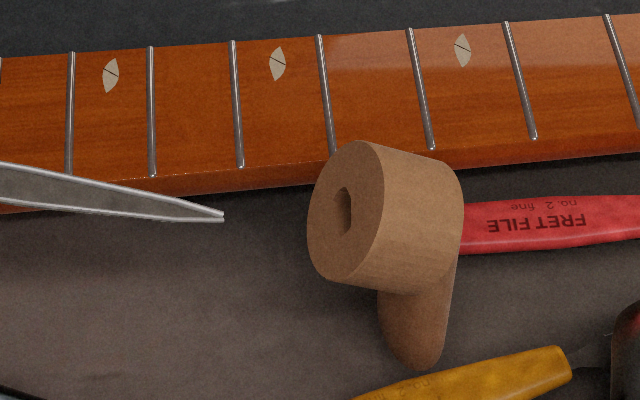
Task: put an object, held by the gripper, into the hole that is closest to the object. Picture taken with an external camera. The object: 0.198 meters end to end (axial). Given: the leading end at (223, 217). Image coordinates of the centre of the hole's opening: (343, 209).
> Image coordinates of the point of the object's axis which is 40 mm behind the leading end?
(45, 187)
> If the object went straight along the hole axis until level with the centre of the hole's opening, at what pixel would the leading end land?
(345, 243)
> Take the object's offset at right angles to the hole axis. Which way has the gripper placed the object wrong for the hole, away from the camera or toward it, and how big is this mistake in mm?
Toward the camera, 4.0 mm.
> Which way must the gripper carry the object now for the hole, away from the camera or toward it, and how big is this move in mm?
Away from the camera, 4.0 mm.
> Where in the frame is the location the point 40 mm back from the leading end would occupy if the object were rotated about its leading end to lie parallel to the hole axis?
(48, 179)
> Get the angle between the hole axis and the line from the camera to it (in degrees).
59°
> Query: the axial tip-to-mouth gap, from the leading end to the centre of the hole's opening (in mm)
32.1 mm
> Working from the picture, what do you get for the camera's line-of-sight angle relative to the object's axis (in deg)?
67°
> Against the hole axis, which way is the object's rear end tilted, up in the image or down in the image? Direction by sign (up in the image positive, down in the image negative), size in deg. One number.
-2
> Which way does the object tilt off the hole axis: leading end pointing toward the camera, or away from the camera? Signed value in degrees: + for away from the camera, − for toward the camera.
-2
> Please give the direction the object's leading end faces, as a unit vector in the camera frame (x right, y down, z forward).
[0.87, 0.16, 0.46]
